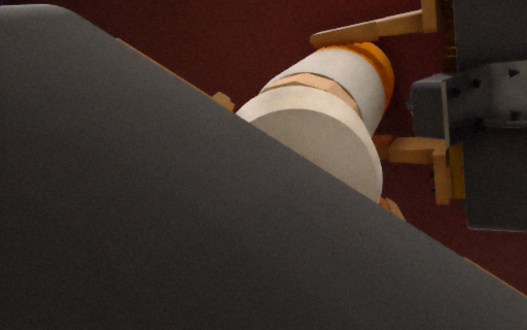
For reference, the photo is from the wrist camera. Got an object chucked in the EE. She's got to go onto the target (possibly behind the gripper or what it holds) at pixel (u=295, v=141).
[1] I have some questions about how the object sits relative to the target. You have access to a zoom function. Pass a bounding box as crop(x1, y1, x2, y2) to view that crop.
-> crop(200, 10, 470, 280)
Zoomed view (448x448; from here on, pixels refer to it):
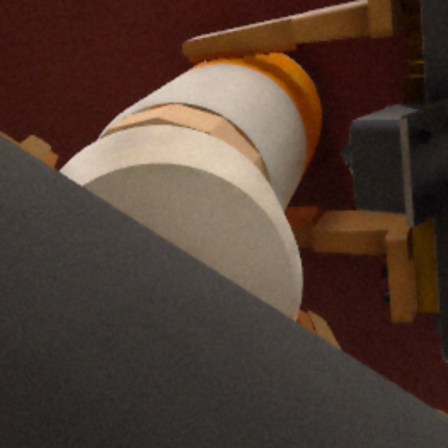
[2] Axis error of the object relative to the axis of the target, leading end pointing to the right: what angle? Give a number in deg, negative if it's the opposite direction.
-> -15
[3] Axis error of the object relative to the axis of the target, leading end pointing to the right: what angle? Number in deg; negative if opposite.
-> -15
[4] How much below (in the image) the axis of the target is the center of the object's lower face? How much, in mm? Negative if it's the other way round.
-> -3.9
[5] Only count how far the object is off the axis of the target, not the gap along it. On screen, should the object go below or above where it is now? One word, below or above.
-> below
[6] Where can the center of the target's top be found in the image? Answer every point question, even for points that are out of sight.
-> [159, 217]
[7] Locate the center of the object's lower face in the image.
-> [158, 252]
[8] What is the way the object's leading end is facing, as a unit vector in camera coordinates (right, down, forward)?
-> [0.06, -0.33, 0.94]
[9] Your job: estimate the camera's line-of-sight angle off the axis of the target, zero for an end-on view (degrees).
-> 23
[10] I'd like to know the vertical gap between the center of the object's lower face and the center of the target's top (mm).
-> 33.6
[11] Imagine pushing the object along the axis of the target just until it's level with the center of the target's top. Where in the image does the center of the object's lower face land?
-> [196, 205]
